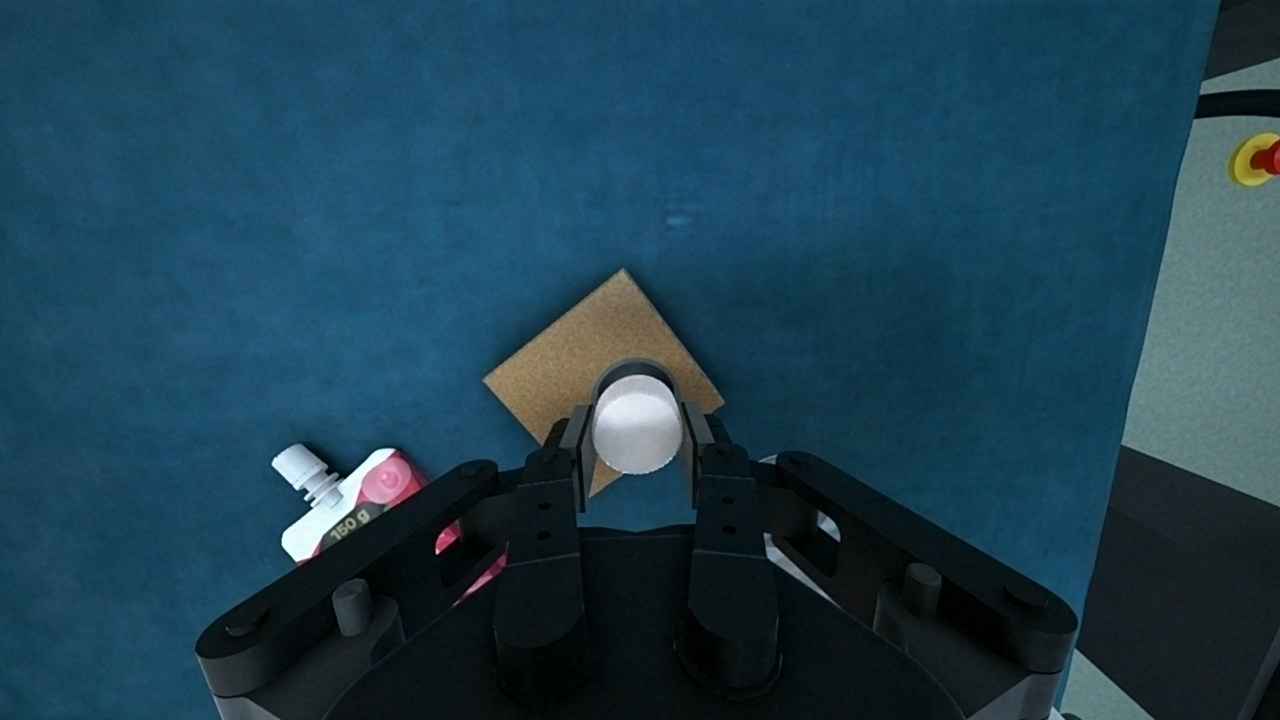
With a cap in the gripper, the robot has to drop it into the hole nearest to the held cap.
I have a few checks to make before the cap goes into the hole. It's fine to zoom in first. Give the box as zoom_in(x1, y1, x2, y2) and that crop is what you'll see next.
zoom_in(550, 280, 720, 450)
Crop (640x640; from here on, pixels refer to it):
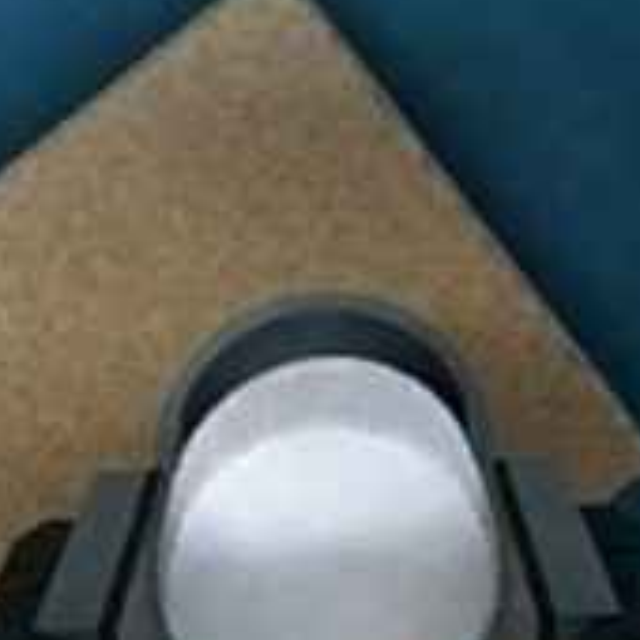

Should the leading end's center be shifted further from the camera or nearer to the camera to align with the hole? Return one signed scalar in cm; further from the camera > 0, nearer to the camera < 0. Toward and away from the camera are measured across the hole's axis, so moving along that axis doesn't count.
0.51

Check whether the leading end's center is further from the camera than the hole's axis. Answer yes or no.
No

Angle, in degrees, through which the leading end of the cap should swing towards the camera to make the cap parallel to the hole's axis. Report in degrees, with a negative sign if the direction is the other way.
0.4

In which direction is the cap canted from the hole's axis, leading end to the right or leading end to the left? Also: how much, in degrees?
Left, 0.8°

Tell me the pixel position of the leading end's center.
[325, 502]

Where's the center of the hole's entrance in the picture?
[323, 454]

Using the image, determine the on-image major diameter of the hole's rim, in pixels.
304 px

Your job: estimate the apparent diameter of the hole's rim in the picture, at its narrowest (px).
284 px

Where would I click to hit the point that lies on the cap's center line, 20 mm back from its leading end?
[328, 581]

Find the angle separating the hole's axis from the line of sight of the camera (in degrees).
19.9°

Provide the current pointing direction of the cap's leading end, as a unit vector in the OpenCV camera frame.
[-0.02, -0.24, 0.97]

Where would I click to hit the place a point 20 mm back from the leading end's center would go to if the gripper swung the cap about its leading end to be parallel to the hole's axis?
[325, 582]

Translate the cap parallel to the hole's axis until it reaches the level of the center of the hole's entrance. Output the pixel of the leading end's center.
[326, 415]

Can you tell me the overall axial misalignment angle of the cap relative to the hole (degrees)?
0.8°
